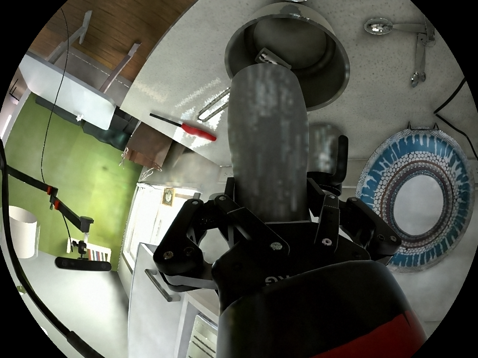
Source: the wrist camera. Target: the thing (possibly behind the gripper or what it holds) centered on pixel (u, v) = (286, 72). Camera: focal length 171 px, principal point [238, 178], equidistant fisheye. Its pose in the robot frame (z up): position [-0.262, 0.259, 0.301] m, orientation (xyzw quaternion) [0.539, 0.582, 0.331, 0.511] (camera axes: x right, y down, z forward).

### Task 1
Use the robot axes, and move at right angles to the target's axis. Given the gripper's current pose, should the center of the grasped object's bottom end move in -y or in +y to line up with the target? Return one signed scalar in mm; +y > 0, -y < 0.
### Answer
23
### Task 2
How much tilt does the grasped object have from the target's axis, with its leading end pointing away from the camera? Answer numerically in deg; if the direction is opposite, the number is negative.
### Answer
-8
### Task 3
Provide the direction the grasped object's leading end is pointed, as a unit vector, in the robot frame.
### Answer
[-0.15, -0.22, -0.96]
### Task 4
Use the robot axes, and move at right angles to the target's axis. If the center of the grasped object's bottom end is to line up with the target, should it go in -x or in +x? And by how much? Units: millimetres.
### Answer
+x, 6 mm
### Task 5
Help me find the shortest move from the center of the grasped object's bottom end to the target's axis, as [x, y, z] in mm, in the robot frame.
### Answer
[5.6, 23.1, 0.0]
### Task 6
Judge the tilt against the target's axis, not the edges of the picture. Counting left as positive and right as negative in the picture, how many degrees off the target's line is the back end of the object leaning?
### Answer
-13°
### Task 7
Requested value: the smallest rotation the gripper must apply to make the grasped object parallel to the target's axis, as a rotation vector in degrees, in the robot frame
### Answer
[13, -8, 0]
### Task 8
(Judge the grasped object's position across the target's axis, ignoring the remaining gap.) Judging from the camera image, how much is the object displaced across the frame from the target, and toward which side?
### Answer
23 mm toward the left
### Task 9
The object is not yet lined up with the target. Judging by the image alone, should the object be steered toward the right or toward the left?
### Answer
Toward the right
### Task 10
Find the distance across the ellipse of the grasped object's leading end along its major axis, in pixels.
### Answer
66 px
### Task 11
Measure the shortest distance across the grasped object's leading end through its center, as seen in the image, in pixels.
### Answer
41 px
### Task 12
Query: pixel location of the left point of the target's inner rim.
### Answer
[227, 63]
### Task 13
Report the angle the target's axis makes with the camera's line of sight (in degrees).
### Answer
37 deg
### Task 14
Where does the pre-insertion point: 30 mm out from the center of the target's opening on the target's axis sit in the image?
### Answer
[284, 86]
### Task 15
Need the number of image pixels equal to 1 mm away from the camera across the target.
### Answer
0.6
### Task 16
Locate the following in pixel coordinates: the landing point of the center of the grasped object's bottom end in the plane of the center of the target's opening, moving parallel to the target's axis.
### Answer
[269, 66]
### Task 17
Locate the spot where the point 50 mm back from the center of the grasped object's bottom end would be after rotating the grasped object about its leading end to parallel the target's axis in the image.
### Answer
[257, 116]
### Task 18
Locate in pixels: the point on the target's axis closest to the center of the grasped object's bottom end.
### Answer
[283, 91]
